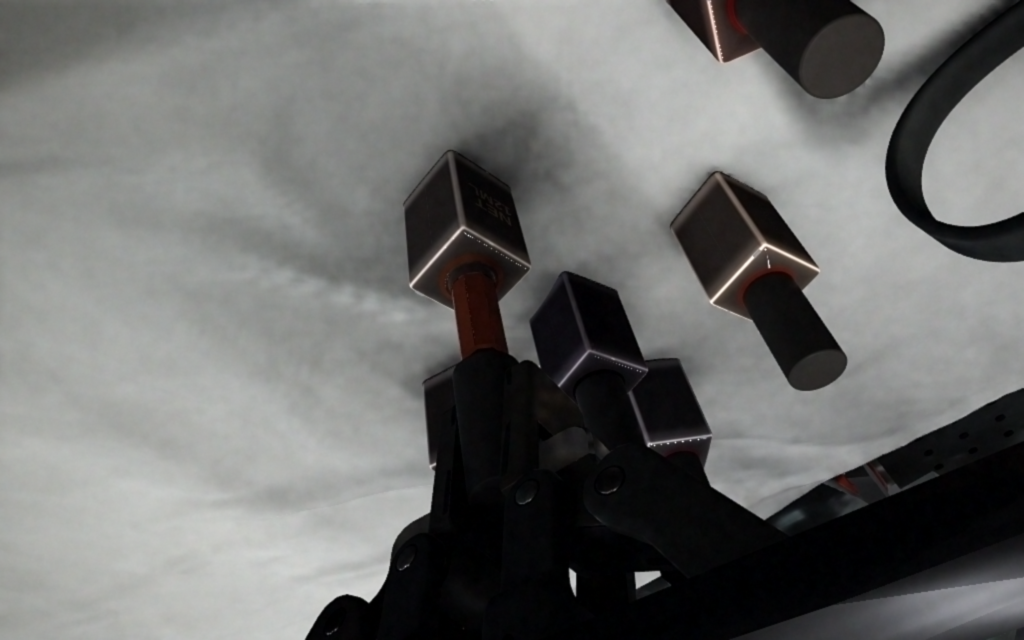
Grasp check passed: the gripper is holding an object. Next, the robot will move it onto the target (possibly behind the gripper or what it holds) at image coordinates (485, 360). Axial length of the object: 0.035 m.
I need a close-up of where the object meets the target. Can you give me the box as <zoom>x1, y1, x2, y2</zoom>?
<zoom>380, 280, 600, 500</zoom>
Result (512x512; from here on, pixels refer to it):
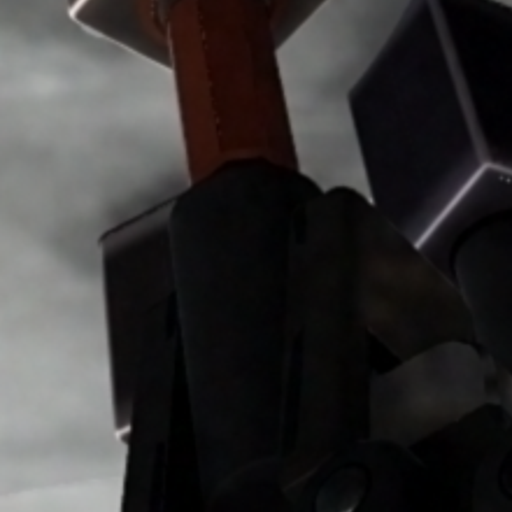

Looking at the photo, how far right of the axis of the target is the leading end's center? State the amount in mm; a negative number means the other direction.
0

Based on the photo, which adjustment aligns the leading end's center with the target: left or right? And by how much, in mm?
0 mm

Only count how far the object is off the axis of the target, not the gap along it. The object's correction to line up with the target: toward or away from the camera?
Away

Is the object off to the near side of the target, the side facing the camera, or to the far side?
near

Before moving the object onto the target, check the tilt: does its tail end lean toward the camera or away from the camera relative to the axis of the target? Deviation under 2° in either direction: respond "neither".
away

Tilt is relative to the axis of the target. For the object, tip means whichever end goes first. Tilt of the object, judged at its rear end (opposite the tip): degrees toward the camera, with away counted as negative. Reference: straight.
-3°
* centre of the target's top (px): (245, 187)
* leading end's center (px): (248, 216)
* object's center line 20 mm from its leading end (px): (274, 372)
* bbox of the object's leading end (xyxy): [168, 161, 327, 268]
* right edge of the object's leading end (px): (327, 202)
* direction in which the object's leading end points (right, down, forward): [-0.15, -0.70, 0.70]
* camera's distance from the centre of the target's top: 18.6 cm
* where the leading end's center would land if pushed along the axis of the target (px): (240, 169)
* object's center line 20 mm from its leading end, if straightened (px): (273, 366)
